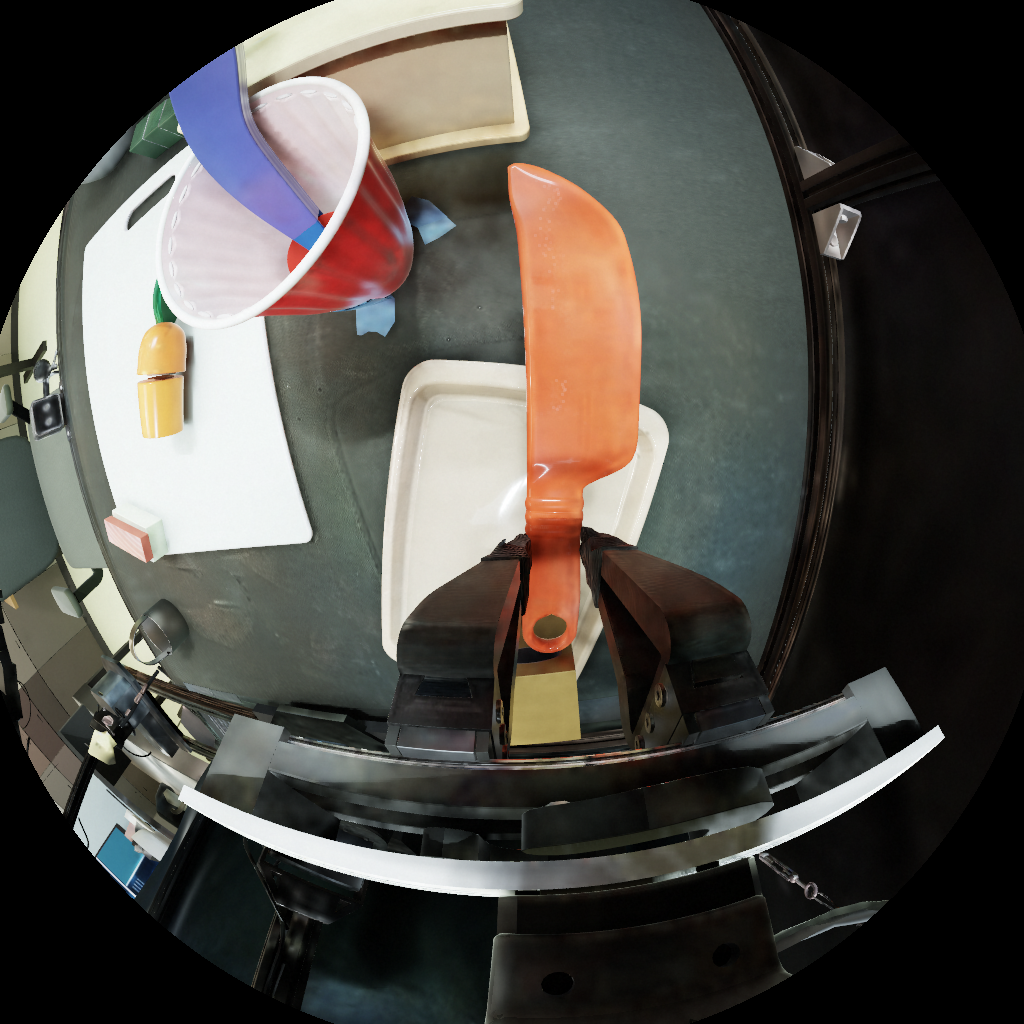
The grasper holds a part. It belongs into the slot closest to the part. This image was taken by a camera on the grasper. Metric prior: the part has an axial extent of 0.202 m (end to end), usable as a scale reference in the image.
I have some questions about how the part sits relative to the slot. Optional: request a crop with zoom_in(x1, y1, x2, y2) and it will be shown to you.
zoom_in(400, 430, 660, 690)
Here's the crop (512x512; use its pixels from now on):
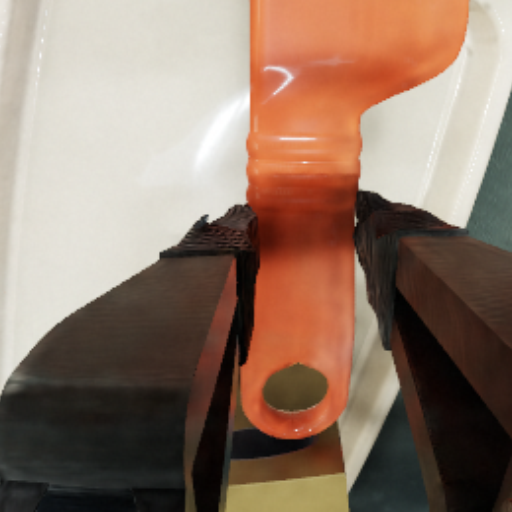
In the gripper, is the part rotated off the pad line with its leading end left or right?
left
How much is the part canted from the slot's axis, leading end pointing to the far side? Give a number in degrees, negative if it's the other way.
4
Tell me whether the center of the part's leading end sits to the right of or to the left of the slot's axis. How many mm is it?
right, 8.8 mm
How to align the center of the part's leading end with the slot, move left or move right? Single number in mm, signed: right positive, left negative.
-8.8
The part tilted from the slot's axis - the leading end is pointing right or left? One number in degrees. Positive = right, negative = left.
-10
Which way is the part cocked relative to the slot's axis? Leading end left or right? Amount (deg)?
left, 10°
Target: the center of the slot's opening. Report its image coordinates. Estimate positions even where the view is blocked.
[255, 442]
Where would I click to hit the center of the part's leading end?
[290, 432]
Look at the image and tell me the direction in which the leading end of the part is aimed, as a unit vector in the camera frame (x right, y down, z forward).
[-0.01, 0.91, 0.42]
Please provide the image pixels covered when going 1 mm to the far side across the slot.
2.7
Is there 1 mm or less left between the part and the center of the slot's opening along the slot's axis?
yes
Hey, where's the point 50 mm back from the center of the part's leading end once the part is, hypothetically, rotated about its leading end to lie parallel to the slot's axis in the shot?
[264, 257]
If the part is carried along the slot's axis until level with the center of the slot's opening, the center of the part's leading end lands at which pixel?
[290, 434]
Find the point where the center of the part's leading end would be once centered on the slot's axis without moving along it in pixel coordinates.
[255, 440]
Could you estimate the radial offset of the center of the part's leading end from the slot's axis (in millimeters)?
8.8 mm
